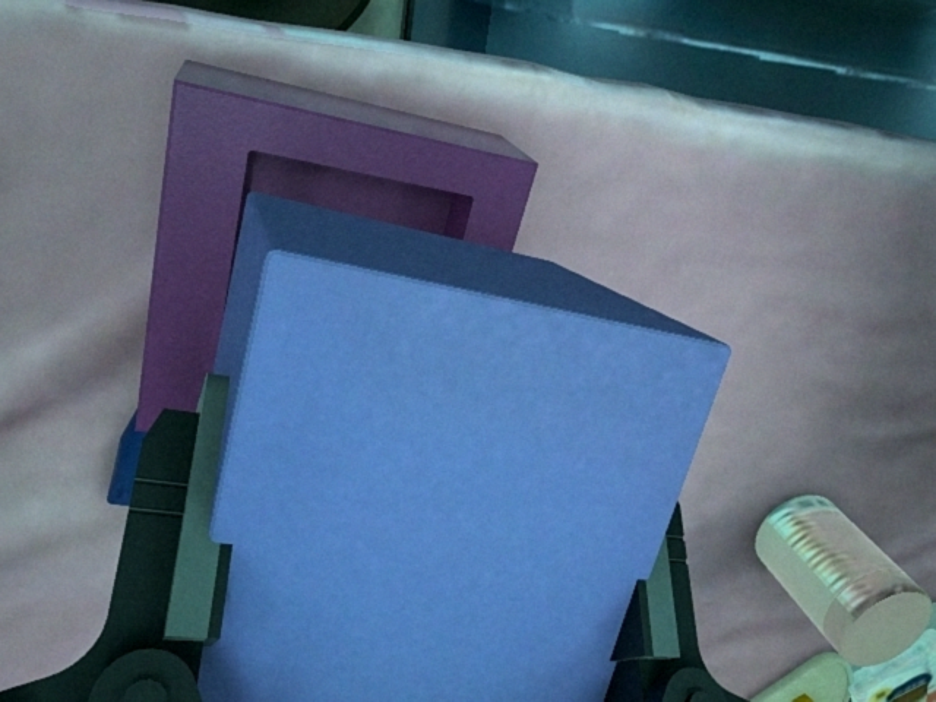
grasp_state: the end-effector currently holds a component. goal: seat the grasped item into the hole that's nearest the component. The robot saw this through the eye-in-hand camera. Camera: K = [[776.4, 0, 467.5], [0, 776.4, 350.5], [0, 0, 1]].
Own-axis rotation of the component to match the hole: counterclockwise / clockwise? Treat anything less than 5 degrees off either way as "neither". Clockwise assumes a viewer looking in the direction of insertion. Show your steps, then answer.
Across its leading end, its midline runs from (216, 352) to (516, 401)
Matched to the hole, that would run from (215, 359) to (518, 395)
So it's rolled about 2° clockwise
Answer: neither
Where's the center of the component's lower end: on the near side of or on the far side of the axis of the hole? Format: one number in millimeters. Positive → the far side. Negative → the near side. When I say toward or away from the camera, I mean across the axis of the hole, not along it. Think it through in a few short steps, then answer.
Leading end at (376, 378), hole at (344, 280)
Gap along the axis ≈ 85.8 mm
Pushed straight in, it lands at (339, 252)
Its miss has a component of 29.3 px to the near side
Scale that way ≈ 2.88 px/mm
Offset = 29.3 / 2.88 = 10.2 mm
Answer: -10.2
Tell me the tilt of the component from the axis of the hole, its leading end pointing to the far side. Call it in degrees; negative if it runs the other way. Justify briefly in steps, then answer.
Leading end at (376, 378)
50 mm back along its center line: (429, 473)
If it were straight, that would be at (417, 516)
The difference has a component of 34.6 px to the near side
At about 4.6 px/mm, that's 34.6 / 4.6 = 7.5 mm
Its tail end leans asin(7.5 / 50) = 9° that way, so its leading end points to the far side
Answer: 9
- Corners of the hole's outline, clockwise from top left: (248, 149), (475, 197), (423, 388), (215, 363)
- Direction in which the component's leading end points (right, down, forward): [-0.29, -0.29, 0.91]
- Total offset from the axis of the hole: 10.2 mm
